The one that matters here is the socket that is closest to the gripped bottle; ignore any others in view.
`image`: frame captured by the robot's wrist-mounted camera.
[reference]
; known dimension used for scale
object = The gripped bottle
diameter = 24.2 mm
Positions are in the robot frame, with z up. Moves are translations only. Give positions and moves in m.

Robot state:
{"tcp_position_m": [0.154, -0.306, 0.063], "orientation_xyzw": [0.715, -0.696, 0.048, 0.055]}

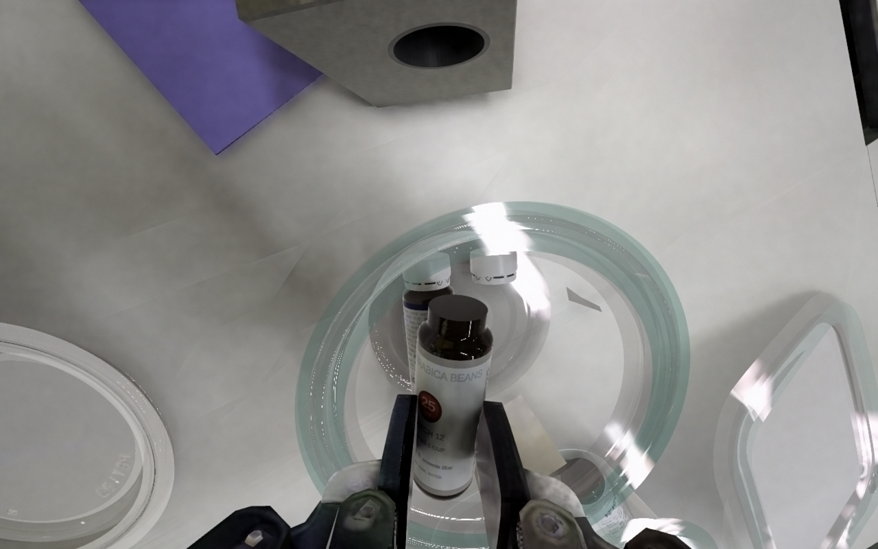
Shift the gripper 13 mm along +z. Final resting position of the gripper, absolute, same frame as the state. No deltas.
[0.154, -0.306, 0.076]
